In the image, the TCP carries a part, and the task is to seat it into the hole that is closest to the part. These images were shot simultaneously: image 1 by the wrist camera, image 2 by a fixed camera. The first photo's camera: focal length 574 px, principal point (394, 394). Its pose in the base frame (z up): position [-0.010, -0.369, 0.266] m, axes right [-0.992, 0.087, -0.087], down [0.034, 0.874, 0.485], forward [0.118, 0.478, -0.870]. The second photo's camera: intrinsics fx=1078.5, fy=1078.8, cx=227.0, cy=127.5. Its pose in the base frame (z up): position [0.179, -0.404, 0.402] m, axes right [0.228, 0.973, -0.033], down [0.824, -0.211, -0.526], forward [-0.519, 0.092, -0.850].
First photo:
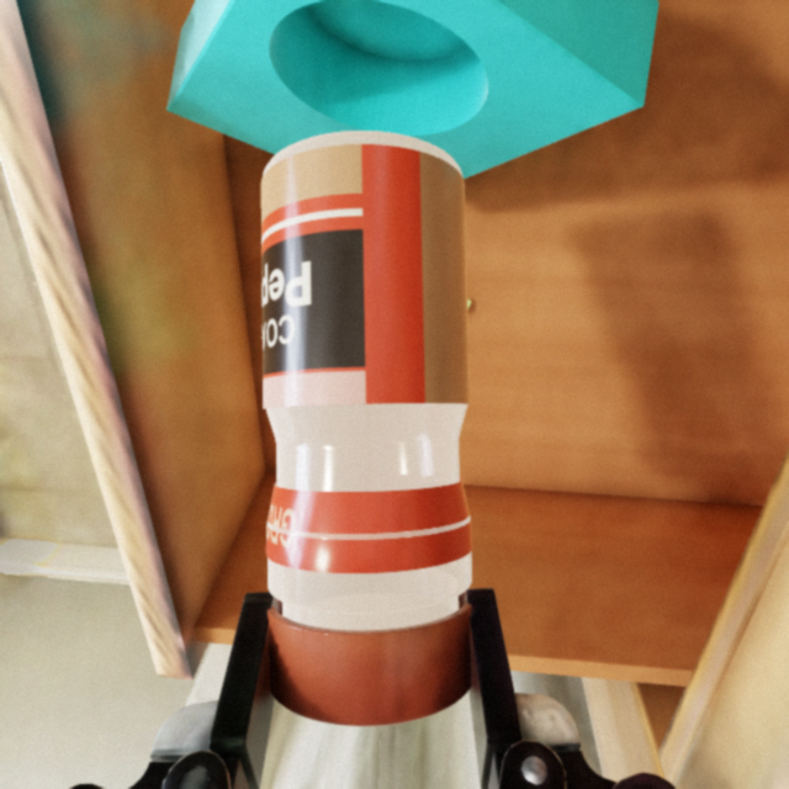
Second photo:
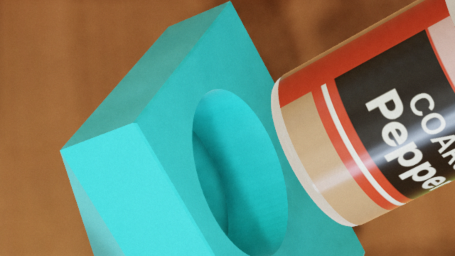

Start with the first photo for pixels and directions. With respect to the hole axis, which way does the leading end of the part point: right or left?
left
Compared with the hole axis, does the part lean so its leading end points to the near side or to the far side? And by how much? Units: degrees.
far side, 2°
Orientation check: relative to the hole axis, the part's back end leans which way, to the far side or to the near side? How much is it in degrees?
near side, 2°
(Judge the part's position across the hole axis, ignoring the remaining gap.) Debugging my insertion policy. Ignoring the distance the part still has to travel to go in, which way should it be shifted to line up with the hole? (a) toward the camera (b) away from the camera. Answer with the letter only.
a
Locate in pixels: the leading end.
(363, 174)
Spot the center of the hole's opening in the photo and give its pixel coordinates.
(379, 79)
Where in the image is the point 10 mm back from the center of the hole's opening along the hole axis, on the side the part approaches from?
(372, 116)
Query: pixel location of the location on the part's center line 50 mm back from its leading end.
(366, 362)
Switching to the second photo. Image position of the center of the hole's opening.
(242, 172)
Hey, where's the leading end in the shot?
(312, 154)
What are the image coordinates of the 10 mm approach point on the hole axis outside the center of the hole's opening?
(268, 163)
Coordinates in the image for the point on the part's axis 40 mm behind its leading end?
(423, 96)
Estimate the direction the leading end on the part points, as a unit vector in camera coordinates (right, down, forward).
[-0.81, 0.45, 0.37]
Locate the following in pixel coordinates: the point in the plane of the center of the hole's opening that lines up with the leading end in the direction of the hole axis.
(246, 176)
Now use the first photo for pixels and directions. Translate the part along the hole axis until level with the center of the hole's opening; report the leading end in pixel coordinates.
(378, 85)
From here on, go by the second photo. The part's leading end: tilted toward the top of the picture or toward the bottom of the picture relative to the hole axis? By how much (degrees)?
down, 9°
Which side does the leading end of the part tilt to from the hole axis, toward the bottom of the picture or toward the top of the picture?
down
